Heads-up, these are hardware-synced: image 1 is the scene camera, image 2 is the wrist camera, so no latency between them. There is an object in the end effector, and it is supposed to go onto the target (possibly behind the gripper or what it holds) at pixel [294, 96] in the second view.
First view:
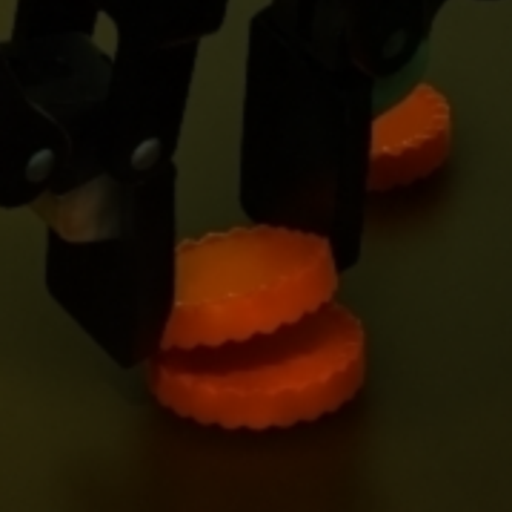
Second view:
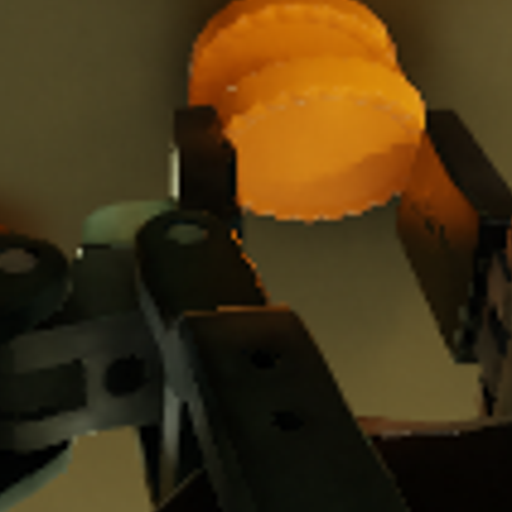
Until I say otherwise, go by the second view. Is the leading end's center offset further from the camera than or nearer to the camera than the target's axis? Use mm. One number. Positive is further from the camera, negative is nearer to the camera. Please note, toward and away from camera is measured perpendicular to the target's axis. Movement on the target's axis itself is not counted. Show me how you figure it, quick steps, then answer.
The second view: leading end at [316, 125], target at [294, 96]
The first view: leading end at [231, 307], target at [254, 336]
Let g be the gap along the axis, d the offset away from the second view's camera, and s the offset to the right in the second view
s ≈ 2.8 mm
In the second view it looks 4.4 mm out along the axis: 0.59 g + 0.81 d - 0.01 s = 4.4
In the first view it looks 4.2 mm out along the axis: 0.88 g + 0.34 d - 0.34 s = 4.2
Solving: g = 5.2 mm, d = 1.7 mm
Answer: +1.7
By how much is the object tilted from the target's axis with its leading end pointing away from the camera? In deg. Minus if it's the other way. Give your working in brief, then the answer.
If it were straight, the object would be seen about 37° from end-on
It's seen about 52° from end-on
Its rear end leans 52 - 37 = 15° further from the camera, so its leading end points nearer to the camera
Answer: -15
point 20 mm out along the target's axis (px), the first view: [250, 214]
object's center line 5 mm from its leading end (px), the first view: [224, 276]
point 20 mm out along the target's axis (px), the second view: [300, 181]
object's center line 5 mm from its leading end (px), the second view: [319, 151]
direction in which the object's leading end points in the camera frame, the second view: [0.02, -0.75, 0.66]
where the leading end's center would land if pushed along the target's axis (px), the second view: [314, 104]
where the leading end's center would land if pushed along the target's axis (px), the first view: [232, 339]
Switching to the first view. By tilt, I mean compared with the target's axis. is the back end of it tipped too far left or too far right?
left
